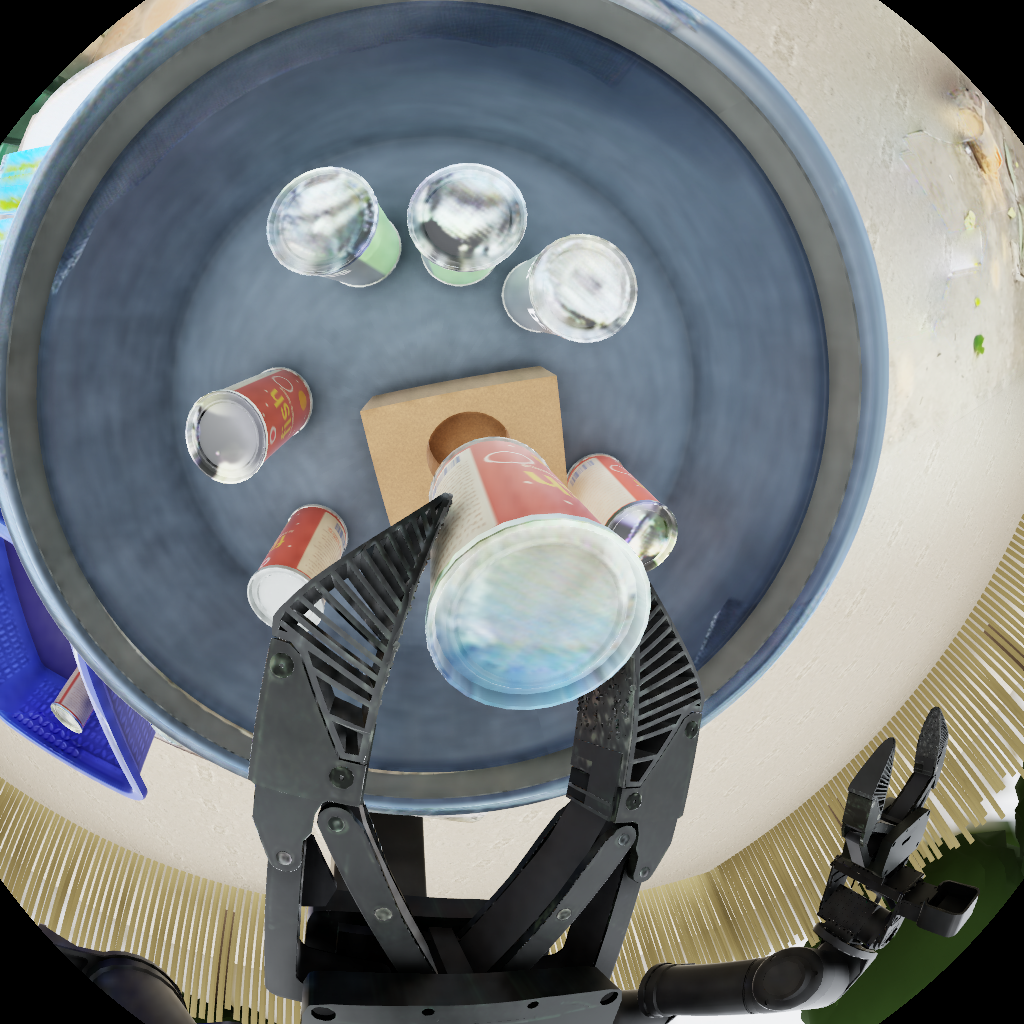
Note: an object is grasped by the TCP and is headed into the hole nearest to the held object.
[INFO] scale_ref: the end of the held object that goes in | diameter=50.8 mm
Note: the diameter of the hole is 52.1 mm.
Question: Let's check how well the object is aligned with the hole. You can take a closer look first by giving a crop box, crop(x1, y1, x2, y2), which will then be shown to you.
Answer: crop(260, 260, 700, 700)
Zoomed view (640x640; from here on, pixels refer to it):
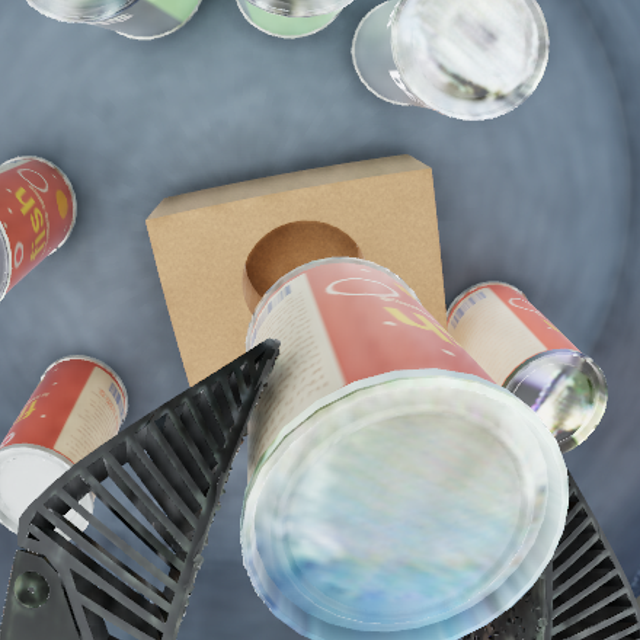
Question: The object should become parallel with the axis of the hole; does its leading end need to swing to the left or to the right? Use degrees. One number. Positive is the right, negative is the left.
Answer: 2
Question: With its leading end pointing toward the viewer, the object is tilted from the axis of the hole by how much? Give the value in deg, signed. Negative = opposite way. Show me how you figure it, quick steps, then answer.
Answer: Leading end at (338, 348)
50 mm back along its center line: (370, 427)
If it were straight, that would be at (364, 449)
The difference has a component of 19.1 px toward the viewer
At about 4.11 px/mm, that's 19.1 / 4.11 = 4.6 mm
Its rear end leans asin(4.6 / 50) = 5° that way, so its leading end points away from the viewer
So: -5
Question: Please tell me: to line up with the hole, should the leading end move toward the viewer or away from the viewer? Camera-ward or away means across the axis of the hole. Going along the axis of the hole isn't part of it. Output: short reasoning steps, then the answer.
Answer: Leading end at (338, 348), hole at (305, 282)
Gap along the axis ≈ 89.0 mm
Pushed straight in, it lands at (316, 258)
Its miss has a component of 22.0 px toward the viewer
Scale that way ≈ 2.34 px/mm
Offset = 22.0 / 2.34 = 9.4 mm
So: away
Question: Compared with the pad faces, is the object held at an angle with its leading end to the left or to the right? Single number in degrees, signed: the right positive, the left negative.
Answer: 0
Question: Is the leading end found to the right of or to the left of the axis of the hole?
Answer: right
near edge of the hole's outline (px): (293, 221)
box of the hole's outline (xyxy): [242, 220, 369, 341]
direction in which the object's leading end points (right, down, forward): [-0.17, -0.34, 0.92]
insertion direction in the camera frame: [-0.14, -0.44, 0.89]
